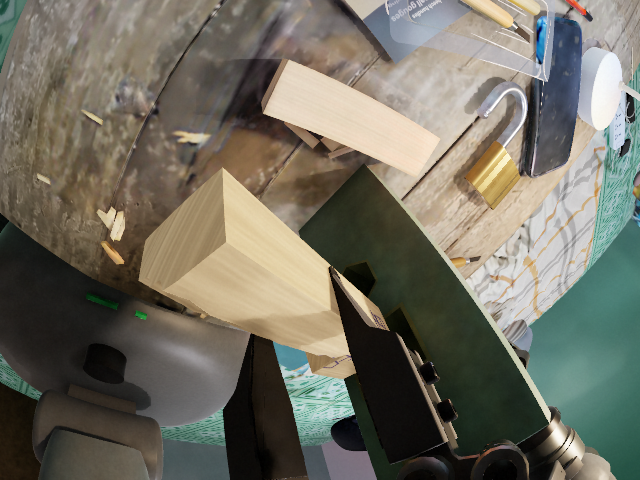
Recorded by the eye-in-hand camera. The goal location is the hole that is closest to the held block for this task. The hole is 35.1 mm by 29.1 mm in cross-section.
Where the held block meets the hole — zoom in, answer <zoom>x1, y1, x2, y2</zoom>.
<zoom>130, 100, 510, 480</zoom>
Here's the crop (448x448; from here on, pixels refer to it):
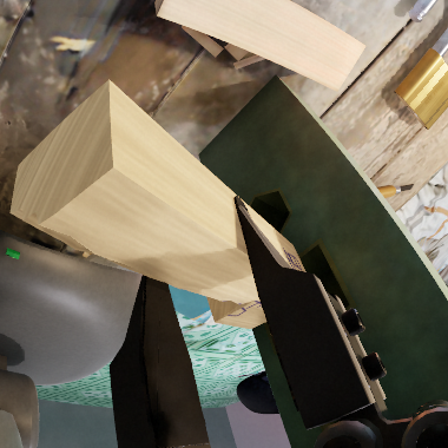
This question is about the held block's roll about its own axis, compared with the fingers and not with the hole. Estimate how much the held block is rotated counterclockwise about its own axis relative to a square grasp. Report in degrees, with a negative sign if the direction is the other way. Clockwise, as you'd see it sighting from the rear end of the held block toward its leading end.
-0.2
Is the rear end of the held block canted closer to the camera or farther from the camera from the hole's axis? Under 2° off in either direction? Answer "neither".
Closer
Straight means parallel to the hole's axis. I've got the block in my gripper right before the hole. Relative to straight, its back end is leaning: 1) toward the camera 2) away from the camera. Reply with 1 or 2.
1
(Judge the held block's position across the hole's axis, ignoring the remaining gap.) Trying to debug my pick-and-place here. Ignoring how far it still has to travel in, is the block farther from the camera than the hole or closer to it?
Farther
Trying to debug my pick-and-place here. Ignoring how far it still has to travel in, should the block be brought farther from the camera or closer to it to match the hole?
Closer
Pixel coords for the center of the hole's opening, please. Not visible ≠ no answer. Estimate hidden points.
x=298, y=297
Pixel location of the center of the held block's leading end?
x=272, y=287
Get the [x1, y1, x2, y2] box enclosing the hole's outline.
[256, 244, 349, 348]
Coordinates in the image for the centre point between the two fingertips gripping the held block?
x=194, y=229
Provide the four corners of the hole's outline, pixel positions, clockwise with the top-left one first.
x=256, y=289, x=318, y=244, x=349, y=305, x=277, y=348
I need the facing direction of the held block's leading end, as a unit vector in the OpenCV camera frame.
[0.50, 0.49, 0.72]
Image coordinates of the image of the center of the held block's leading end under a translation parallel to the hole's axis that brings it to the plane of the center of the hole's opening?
x=281, y=289
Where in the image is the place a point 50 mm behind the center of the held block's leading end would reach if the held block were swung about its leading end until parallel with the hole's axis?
x=171, y=257
